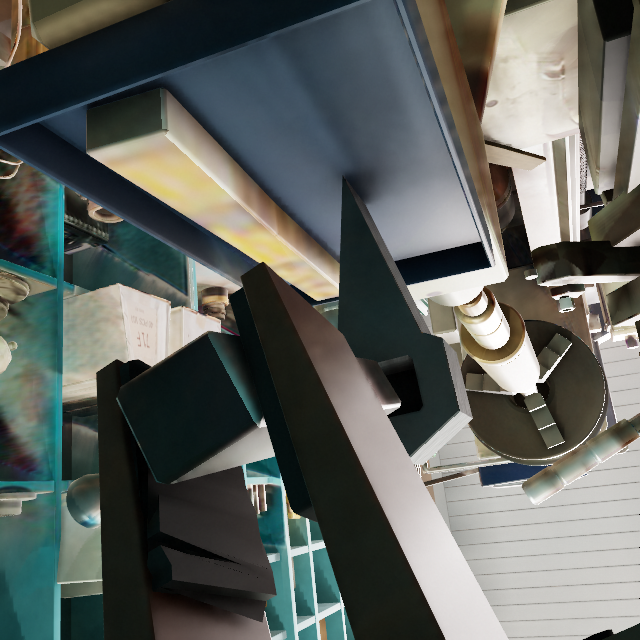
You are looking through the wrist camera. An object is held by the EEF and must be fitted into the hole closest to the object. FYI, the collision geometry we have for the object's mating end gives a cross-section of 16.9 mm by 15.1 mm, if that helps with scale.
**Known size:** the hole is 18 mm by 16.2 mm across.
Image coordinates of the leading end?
(364, 397)

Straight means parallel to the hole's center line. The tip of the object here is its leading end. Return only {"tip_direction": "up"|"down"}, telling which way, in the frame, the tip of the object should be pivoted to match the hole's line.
{"tip_direction": "down"}

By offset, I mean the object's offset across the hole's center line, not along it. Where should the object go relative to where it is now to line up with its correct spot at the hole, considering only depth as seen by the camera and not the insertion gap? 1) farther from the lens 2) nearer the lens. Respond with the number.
2

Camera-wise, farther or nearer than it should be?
Farther

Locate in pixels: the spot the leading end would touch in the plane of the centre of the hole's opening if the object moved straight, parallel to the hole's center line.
(372, 399)

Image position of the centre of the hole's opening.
(387, 388)

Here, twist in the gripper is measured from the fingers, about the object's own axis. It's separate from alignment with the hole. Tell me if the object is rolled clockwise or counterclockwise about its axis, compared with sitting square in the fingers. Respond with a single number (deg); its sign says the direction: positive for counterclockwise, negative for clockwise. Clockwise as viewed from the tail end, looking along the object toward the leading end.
2

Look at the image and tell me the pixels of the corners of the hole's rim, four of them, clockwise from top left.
(352, 369), (411, 353), (424, 409), (363, 423)

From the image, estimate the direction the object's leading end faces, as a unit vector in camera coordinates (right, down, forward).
[0.31, 0.10, 0.95]

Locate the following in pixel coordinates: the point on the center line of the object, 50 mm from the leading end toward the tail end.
(305, 399)

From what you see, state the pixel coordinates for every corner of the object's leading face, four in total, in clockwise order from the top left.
(326, 389), (375, 357), (404, 404), (353, 436)

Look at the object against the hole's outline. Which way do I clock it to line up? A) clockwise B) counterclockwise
A

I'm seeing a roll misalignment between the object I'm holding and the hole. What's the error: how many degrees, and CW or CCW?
18° CCW

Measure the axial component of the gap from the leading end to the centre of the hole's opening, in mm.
7.5 mm

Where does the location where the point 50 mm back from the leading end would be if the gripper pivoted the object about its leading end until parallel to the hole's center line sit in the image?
(293, 370)

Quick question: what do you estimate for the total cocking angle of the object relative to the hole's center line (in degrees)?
7°
